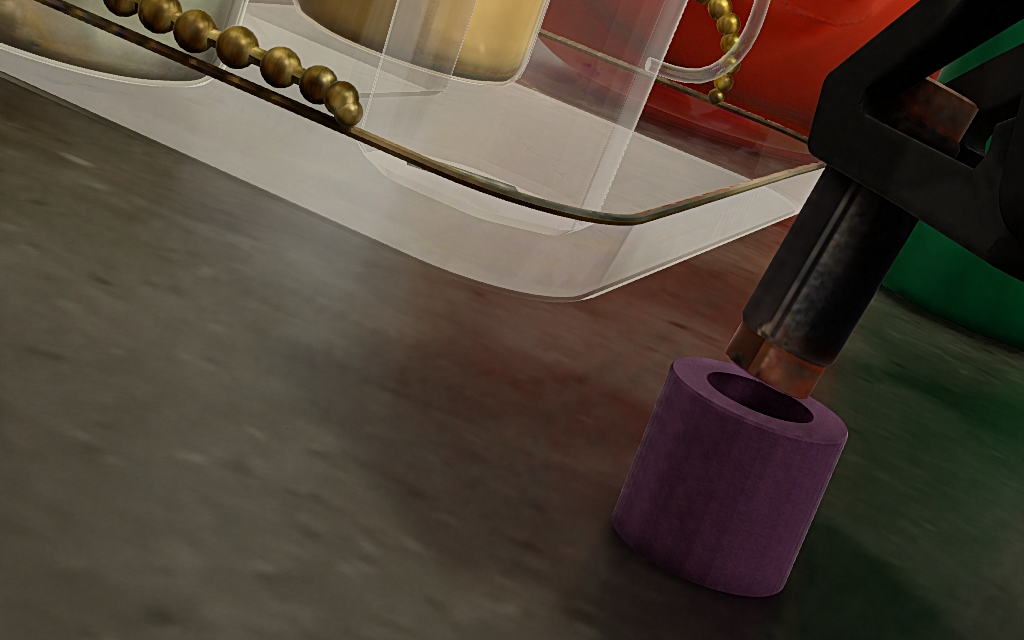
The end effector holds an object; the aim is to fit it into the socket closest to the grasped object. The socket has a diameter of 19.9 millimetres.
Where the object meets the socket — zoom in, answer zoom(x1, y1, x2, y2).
zoom(544, 0, 1024, 480)
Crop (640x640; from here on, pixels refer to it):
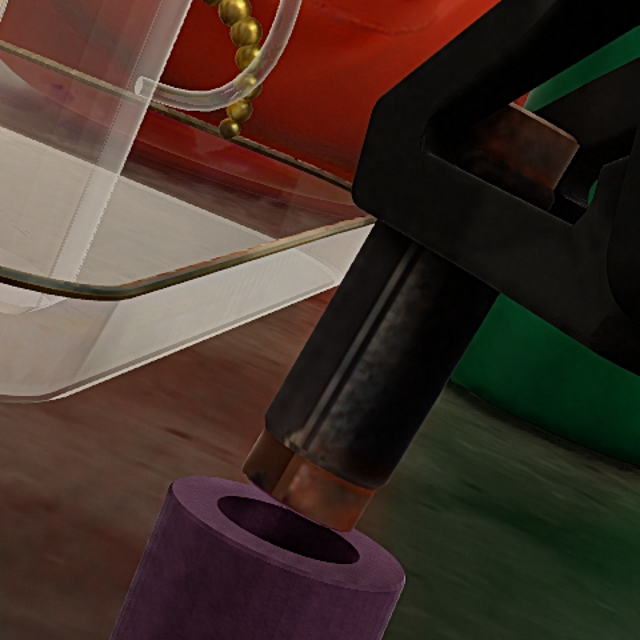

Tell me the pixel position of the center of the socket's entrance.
x=288, y=529

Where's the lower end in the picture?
x=294, y=502

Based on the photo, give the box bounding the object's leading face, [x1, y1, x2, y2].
[239, 469, 350, 535]

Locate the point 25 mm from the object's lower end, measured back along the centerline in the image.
x=391, y=336

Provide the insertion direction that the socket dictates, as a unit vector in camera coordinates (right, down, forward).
[-0.33, 0.91, 0.26]

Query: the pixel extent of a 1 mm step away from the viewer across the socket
1.9

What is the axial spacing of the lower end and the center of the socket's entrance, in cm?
0.37

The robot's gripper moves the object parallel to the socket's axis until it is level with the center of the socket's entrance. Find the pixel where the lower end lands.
x=284, y=527

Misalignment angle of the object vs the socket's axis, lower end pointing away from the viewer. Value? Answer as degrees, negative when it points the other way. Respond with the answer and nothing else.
-5

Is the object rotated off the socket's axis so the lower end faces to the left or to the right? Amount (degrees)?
8° left

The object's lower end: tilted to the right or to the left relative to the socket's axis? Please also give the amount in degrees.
8° left

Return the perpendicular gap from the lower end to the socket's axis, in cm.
0.06
